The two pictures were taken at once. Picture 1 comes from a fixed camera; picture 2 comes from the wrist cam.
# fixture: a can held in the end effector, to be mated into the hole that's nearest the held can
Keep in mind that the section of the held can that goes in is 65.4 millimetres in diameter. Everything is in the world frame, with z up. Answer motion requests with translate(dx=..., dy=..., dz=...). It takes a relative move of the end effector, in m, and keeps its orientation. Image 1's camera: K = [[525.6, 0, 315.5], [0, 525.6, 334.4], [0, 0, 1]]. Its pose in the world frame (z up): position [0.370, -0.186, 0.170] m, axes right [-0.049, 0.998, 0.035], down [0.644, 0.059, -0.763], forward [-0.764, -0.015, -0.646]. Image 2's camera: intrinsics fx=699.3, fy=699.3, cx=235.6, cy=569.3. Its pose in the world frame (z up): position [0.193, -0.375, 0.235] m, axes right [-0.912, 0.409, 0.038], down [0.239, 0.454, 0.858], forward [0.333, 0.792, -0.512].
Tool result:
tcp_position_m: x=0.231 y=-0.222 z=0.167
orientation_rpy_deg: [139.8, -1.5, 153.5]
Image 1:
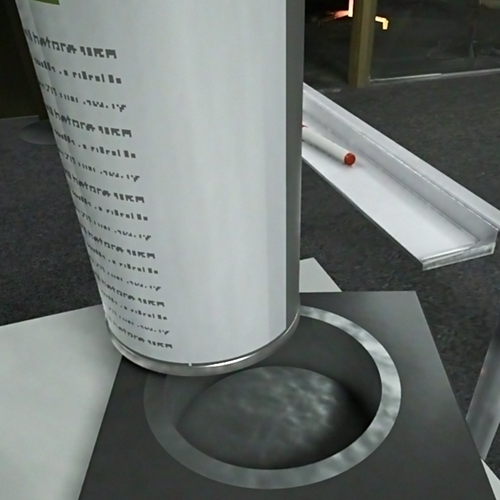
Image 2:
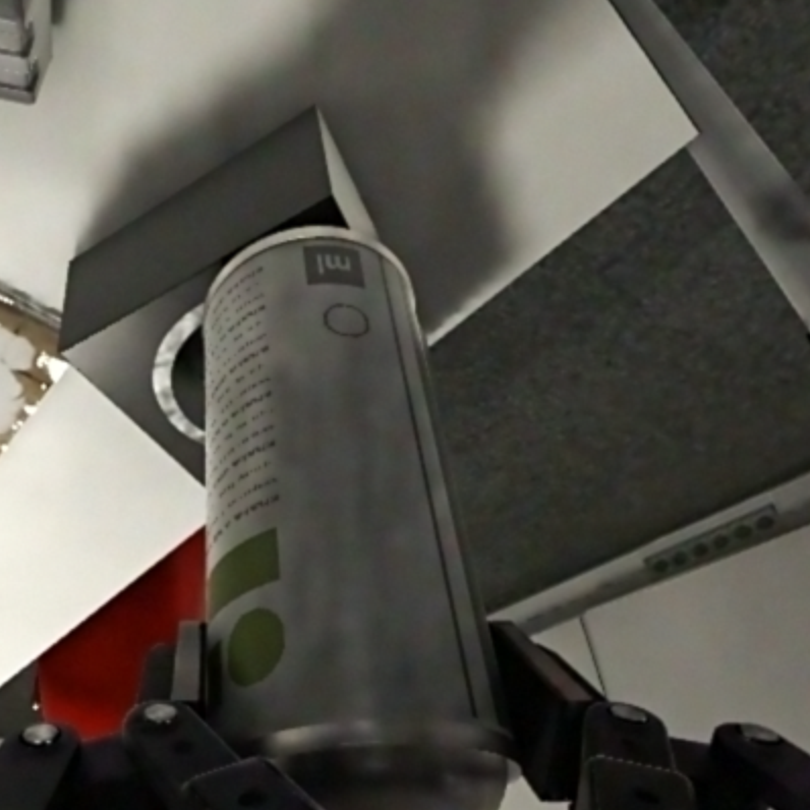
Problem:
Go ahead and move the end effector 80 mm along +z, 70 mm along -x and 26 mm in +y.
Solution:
translate(dx=-0.070, dy=0.026, dz=0.080)
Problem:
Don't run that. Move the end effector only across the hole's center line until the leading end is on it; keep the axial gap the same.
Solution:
translate(dx=0.023, dy=0.026, dz=0.000)
